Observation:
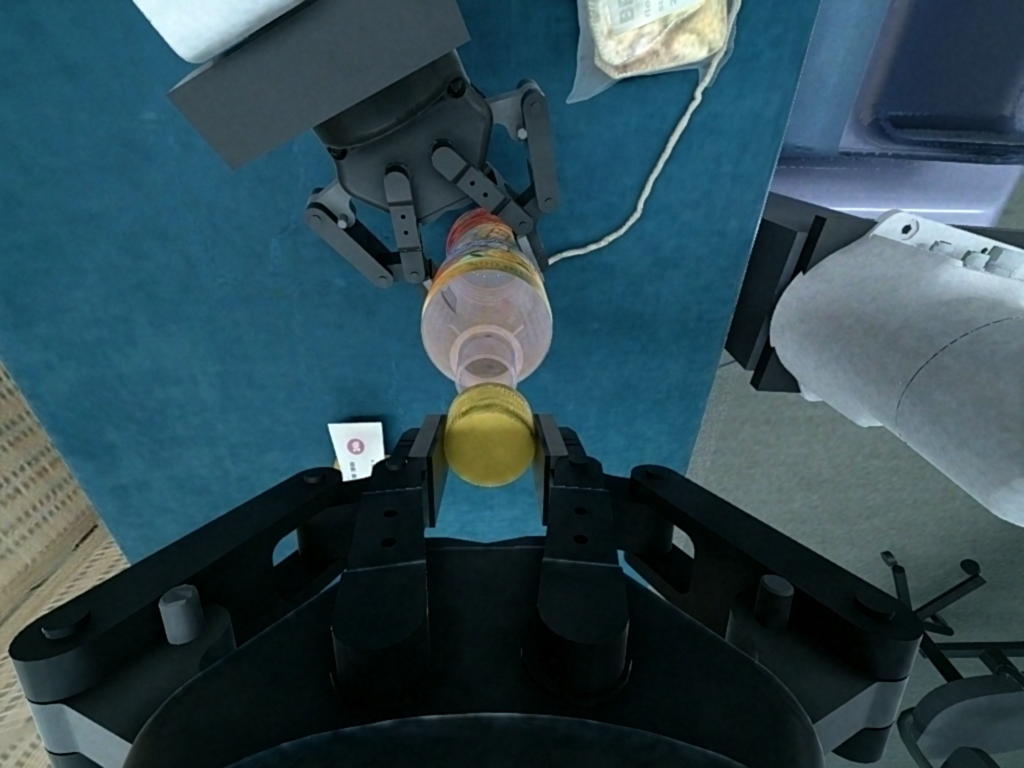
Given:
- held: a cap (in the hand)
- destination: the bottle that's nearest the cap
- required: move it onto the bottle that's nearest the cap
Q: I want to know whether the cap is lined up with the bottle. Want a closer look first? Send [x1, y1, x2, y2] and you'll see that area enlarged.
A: [380, 310, 560, 490]
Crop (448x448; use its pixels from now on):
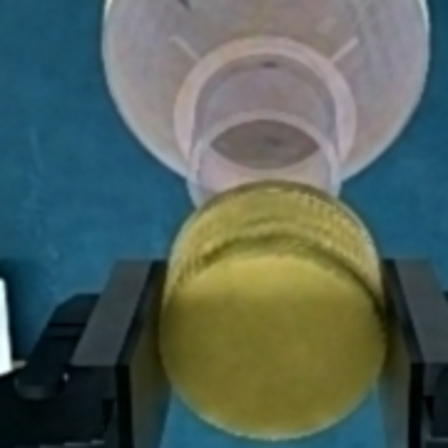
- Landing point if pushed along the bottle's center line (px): (276, 189)
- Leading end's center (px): (274, 277)
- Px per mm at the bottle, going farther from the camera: 5.3
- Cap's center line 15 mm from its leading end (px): (273, 327)
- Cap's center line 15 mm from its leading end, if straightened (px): (272, 342)
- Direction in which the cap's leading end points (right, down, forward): [-0.04, -0.37, 0.93]

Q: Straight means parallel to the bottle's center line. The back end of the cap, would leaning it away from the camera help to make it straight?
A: Yes

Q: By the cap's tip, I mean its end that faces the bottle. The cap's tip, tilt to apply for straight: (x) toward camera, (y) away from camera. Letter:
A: x

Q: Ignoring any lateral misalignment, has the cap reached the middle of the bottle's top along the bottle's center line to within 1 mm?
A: No
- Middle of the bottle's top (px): (264, 178)

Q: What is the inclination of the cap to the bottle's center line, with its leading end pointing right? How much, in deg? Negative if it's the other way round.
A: 0

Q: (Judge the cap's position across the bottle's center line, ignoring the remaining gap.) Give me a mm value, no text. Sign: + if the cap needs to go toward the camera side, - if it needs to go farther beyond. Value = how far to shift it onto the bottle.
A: 2

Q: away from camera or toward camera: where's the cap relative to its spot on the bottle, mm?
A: away from camera, 2 mm
